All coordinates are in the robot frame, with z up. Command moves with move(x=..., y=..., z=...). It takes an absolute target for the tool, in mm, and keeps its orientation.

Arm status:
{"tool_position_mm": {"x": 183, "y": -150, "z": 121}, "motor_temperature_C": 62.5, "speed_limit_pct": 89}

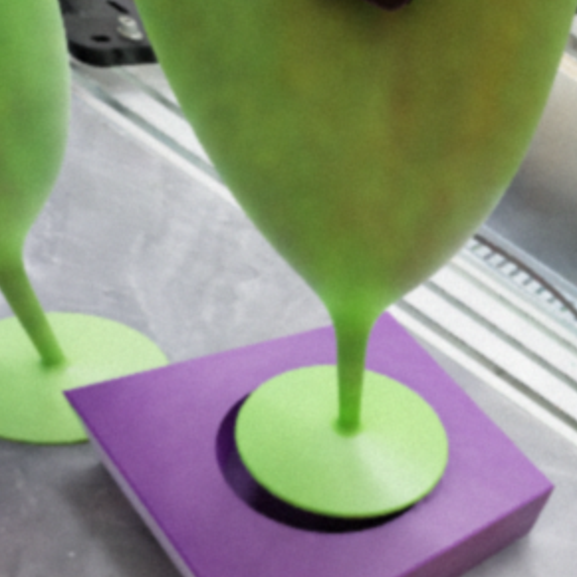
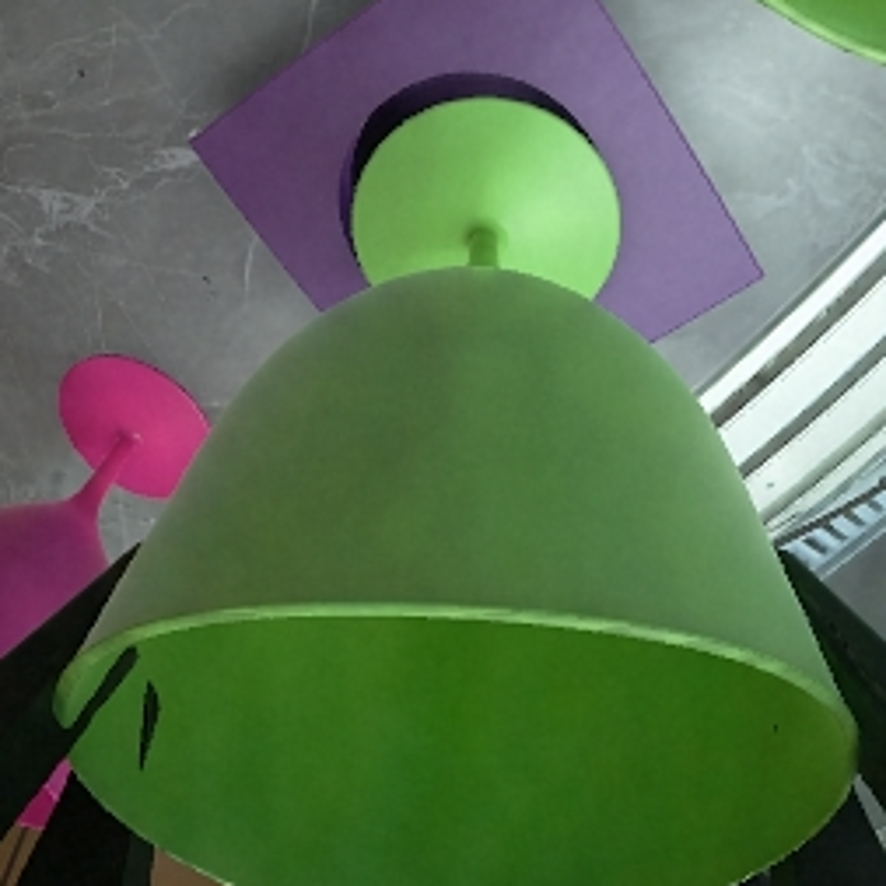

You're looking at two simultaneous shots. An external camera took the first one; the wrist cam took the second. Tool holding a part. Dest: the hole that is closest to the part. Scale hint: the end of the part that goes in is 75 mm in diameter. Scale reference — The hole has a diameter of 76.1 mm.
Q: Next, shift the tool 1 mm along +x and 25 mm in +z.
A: move(x=184, y=-150, z=146)
